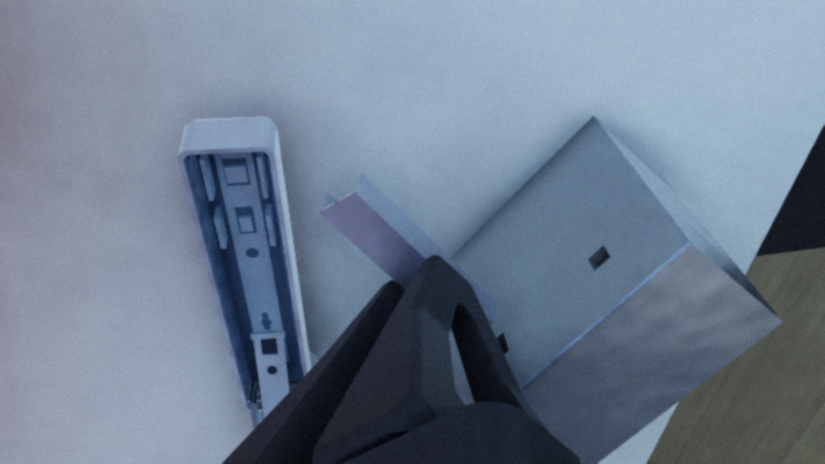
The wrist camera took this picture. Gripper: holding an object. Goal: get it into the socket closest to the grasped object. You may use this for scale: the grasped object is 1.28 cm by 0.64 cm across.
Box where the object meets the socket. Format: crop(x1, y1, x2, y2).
crop(320, 170, 610, 460)
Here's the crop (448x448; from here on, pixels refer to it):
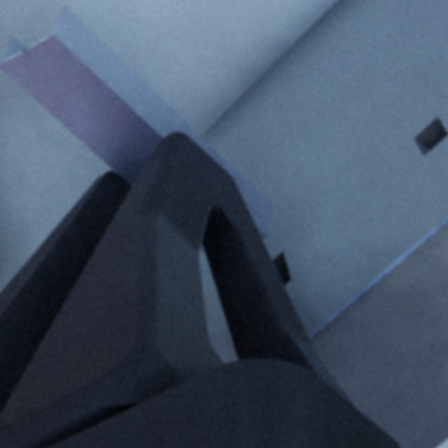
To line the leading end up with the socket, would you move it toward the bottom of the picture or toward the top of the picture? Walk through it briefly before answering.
Leading end at (240, 231), socket at (259, 290)
Gap along the axis ≈ 9.6 mm
Pushed straight in, it lands at (280, 258)
Its miss has a component of 38.5 px toward the top of the picture
Scale that way ≈ 5.8 px/mm
Offset = 38.5 / 5.8 = 6.6 mm
=> down
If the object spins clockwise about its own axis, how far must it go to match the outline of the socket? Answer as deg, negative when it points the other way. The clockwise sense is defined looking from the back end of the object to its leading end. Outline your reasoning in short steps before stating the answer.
Across its leading end, its midline runs from (212, 241) to (270, 221)
Matched to the socket, that would run from (211, 252) to (270, 210)
So it's rolled about 24° clockwise
=> -24
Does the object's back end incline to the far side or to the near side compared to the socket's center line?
near side
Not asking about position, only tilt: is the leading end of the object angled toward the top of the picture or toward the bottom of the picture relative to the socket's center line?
down
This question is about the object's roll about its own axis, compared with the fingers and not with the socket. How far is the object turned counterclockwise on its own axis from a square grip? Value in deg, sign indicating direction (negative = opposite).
-13
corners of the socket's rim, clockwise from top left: (228, 299), (282, 251), (291, 279), (235, 329)
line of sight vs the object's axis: 57°
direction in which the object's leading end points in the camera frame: [0.65, 0.63, 0.42]
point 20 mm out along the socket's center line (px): (173, 235)
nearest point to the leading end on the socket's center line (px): (218, 264)
